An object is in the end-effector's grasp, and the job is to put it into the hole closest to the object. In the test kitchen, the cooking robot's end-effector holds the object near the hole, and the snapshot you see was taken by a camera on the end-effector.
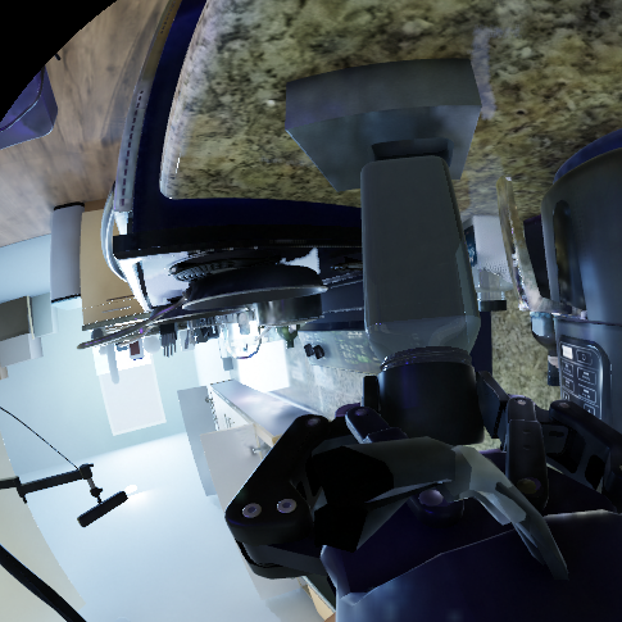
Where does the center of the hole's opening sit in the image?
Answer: (411, 157)
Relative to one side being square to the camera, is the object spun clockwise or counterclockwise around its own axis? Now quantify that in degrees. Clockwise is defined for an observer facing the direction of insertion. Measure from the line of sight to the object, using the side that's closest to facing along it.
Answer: Clockwise, 2°
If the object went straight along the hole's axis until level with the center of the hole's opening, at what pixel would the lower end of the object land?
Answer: (403, 156)
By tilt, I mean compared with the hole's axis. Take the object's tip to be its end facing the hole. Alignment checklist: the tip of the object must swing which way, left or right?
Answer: right
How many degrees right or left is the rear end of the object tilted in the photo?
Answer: 2° right.
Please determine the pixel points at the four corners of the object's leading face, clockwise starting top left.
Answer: (361, 161), (445, 153), (443, 206), (373, 212)
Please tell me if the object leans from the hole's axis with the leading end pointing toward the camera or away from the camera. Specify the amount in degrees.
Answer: Away, 24°
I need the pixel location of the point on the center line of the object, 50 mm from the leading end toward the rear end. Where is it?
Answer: (413, 239)
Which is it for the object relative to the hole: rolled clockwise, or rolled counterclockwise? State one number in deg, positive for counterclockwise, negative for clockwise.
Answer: -2
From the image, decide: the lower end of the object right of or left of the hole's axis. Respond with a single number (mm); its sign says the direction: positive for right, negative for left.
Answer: -6.3
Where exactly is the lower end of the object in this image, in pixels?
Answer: (406, 184)
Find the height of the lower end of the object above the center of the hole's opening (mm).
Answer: 23.7 mm
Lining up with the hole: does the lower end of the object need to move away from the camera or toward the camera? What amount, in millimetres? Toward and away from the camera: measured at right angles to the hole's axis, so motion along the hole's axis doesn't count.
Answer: Hard to tell from this view: somewhere between 4.0 mm toward and 5.0 mm away. A closer look or another angle would help.
